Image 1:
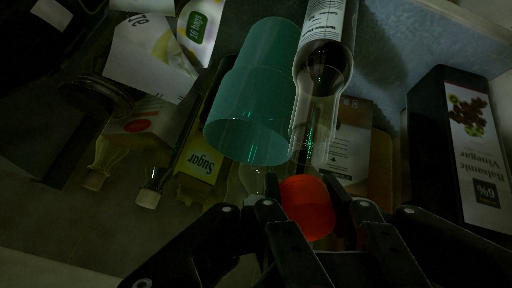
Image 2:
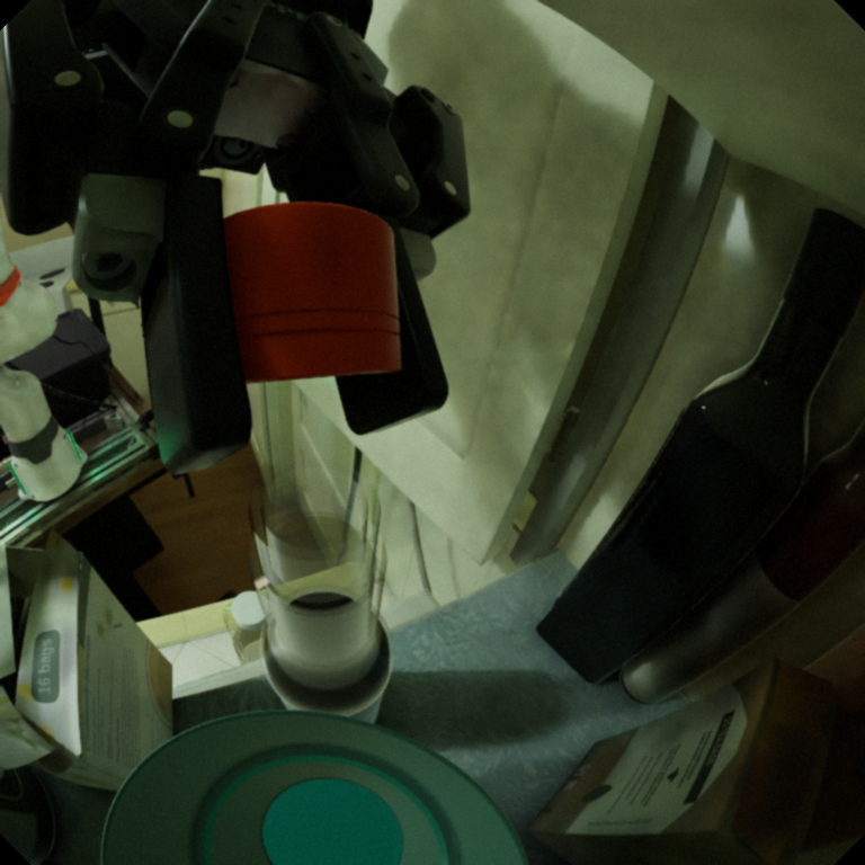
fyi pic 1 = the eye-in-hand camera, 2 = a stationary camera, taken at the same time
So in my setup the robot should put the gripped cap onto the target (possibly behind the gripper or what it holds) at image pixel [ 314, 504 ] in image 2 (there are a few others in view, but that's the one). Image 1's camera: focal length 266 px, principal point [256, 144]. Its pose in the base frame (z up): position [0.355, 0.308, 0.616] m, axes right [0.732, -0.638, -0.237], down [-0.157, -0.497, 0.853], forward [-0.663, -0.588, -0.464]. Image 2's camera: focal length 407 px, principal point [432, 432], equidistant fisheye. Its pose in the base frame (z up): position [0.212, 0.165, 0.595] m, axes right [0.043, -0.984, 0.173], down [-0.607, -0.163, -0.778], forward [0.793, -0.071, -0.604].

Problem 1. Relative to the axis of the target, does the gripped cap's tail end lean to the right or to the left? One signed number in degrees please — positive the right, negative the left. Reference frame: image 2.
-4

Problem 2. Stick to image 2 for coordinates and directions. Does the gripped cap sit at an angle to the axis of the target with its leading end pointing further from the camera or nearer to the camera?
nearer

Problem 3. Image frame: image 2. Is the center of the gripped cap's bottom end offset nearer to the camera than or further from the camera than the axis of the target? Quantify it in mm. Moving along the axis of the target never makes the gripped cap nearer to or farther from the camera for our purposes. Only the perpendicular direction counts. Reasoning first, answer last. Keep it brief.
Image 2: leading end at [300, 378], target at [314, 504]
Image 1: leading end at [300, 194], target at [307, 157]
Let g be the gap along the axis, d the offset away from image 2's camera, and s the offset to the right in image 2
s ≈ -1.8 mm
In image 2 it looks 19.3 mm out along the axis: 0.66 g + 0.75 d + 0.01 s = 19.3
In image 1 it looks 22.4 mm out along the axis: 0.89 g - 0.37 d + 0.27 s = 22.4
Solving: g = 26.7 mm, d = 2.3 mm
Answer: further, 2.3 mm
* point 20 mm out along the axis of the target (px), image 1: [302, 185]
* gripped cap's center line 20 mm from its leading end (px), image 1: [306, 220]
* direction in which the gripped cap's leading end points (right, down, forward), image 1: [-0.01, -0.54, 0.84]
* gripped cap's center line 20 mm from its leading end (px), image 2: [296, 254]
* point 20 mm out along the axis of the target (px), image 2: [311, 422]
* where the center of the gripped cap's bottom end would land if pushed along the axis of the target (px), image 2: [304, 496]
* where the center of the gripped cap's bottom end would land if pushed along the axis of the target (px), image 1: [307, 155]
